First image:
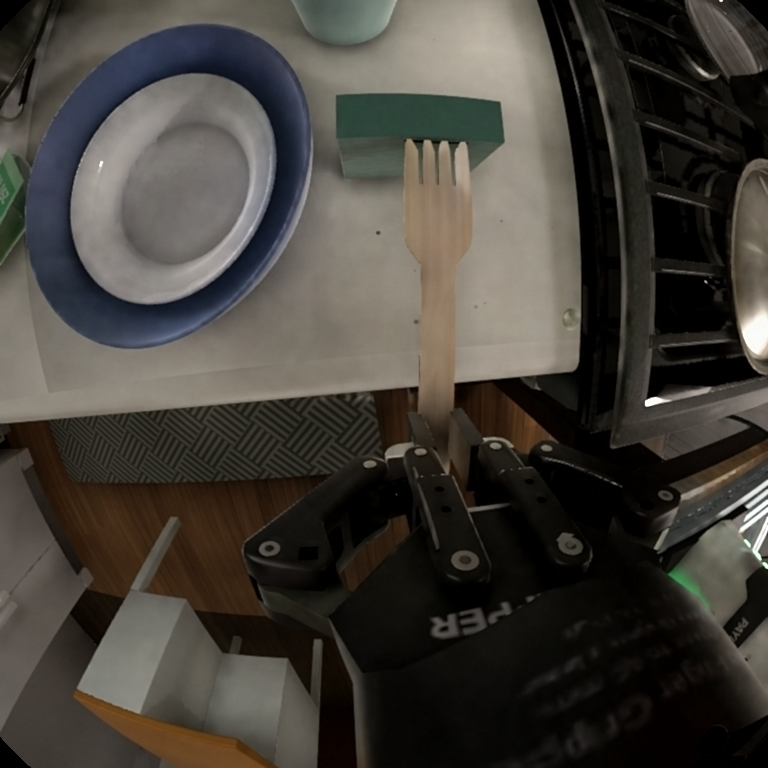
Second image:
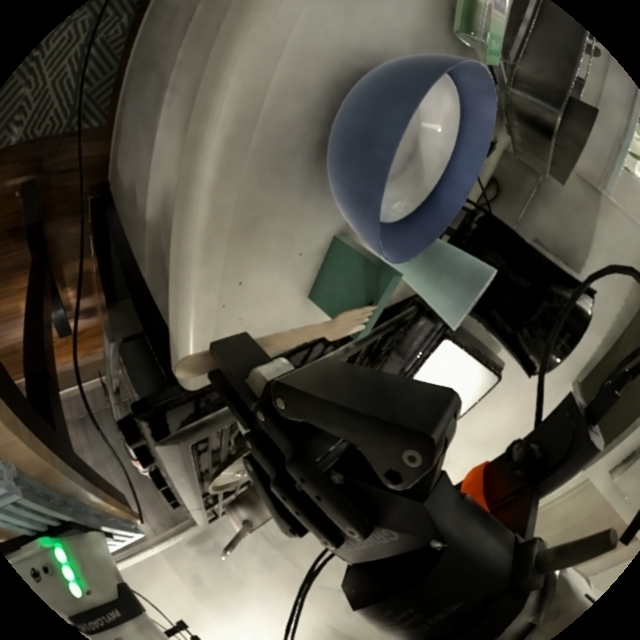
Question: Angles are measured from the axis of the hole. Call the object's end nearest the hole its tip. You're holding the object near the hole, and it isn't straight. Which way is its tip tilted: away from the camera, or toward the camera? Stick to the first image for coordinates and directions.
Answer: toward
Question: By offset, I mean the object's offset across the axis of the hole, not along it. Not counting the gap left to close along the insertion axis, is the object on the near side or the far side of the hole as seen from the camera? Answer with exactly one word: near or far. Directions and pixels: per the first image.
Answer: near
